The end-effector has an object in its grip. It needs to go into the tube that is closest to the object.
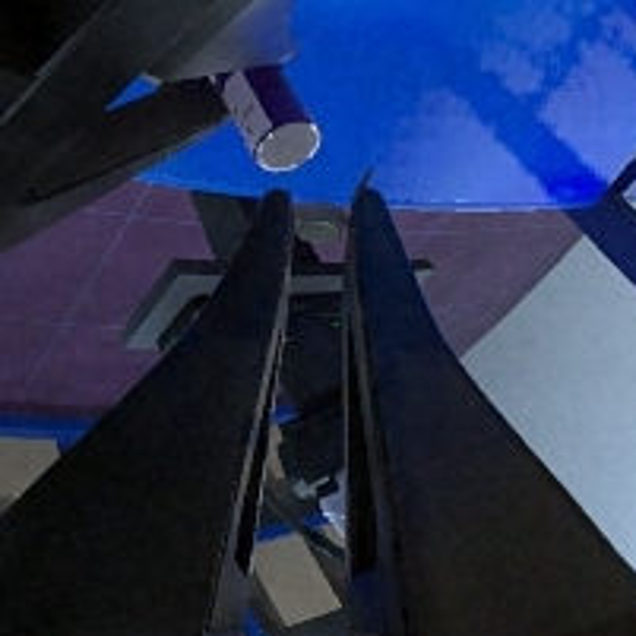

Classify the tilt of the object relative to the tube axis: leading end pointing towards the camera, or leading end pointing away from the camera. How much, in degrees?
9 deg away
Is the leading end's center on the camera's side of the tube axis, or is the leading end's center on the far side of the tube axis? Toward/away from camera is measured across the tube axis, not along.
Far side
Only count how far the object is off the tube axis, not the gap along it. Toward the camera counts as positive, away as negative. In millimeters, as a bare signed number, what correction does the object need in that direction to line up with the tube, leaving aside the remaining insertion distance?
3.7
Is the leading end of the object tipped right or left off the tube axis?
Right
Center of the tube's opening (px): (289, 147)
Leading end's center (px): (320, 216)
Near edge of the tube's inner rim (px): (279, 130)
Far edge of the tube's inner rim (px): (297, 163)
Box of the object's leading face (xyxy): [293, 200, 346, 230]
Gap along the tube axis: 13.5 mm
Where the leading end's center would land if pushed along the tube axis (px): (289, 161)
